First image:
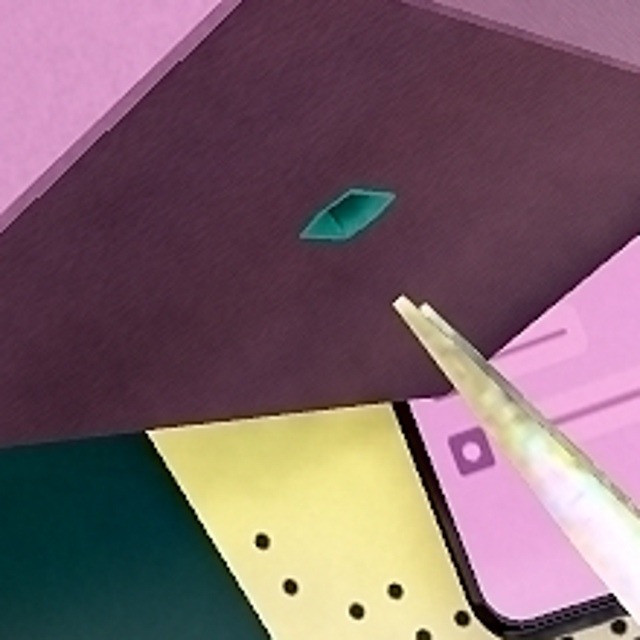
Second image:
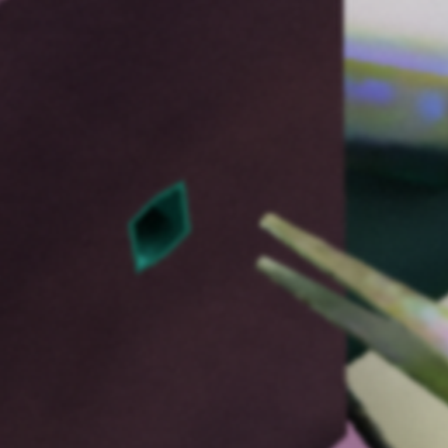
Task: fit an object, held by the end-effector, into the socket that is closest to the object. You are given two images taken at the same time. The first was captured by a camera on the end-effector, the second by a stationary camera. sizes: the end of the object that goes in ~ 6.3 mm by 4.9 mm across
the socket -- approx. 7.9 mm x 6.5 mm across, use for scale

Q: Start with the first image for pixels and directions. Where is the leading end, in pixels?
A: (410, 303)
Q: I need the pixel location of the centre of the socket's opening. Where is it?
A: (348, 215)
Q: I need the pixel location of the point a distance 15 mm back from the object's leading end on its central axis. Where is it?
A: (514, 421)
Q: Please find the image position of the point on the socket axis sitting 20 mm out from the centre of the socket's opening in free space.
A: (470, 379)
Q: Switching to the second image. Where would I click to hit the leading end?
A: (262, 240)
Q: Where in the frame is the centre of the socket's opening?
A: (160, 227)
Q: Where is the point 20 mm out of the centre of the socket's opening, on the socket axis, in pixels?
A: (301, 334)
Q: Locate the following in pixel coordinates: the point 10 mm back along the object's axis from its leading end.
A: (344, 291)
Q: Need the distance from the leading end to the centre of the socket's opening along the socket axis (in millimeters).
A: 12.4
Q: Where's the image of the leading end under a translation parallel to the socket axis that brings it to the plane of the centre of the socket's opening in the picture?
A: (173, 174)
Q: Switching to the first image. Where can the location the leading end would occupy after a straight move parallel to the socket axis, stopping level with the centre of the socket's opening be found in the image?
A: (330, 196)
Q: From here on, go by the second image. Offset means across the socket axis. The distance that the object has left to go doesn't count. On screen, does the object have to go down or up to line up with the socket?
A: Down
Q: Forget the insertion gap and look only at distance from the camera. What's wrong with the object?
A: Too close to the camera.
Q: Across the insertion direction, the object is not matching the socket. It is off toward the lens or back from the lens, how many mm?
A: Toward the lens, 3.9 mm.
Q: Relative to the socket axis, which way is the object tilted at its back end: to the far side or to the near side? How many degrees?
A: 3° to the far side
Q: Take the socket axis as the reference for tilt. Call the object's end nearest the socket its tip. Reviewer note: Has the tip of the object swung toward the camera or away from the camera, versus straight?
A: The tip has swung 3° toward the camera.
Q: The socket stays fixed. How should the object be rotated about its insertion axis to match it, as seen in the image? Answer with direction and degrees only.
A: counterclockwise 12 degrees
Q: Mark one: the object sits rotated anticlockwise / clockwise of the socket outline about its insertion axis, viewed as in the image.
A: clockwise
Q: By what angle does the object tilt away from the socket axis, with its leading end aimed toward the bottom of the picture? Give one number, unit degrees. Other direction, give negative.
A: +4
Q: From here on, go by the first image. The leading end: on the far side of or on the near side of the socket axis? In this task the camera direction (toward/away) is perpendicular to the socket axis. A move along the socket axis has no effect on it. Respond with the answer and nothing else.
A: near side
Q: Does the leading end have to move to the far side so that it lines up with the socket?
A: yes
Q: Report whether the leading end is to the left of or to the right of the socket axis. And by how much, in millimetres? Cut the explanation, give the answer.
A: 0.3 mm left
